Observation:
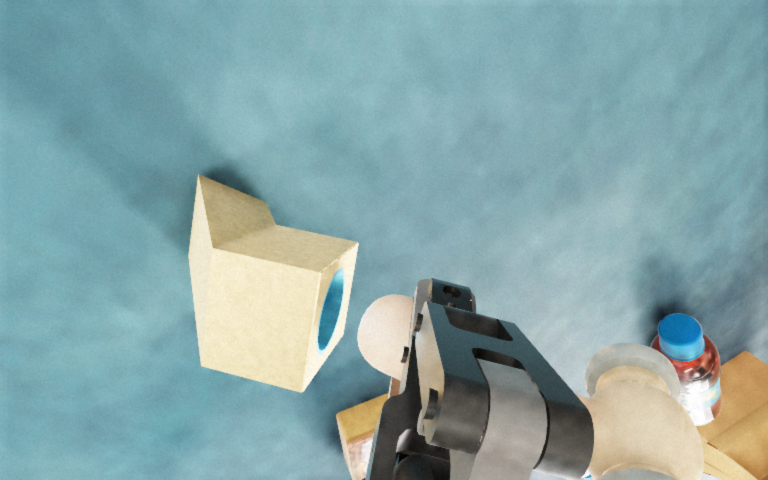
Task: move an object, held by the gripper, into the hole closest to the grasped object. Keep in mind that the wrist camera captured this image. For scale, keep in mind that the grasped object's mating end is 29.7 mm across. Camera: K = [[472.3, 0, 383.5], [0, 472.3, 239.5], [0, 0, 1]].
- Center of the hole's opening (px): (331, 311)
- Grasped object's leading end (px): (362, 319)
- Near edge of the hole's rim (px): (322, 309)
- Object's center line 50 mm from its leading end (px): (486, 374)
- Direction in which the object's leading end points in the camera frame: [-0.91, -0.36, 0.22]
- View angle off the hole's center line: 78°
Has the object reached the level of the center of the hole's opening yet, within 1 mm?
No
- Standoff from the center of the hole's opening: 12.3 mm
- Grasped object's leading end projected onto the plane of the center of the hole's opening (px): (332, 312)
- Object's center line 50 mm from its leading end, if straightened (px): (492, 349)
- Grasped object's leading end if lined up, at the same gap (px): (362, 318)
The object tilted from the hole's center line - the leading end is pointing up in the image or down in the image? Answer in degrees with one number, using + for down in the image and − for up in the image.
-10
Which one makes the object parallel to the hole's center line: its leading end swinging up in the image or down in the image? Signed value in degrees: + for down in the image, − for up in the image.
10
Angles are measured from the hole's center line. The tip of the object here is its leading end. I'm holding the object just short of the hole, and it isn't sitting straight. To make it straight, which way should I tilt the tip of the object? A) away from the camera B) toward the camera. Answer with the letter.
B
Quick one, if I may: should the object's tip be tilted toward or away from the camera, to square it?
Toward
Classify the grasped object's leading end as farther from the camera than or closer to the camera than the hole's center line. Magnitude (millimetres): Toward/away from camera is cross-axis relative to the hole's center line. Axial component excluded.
Farther, 2.4 mm
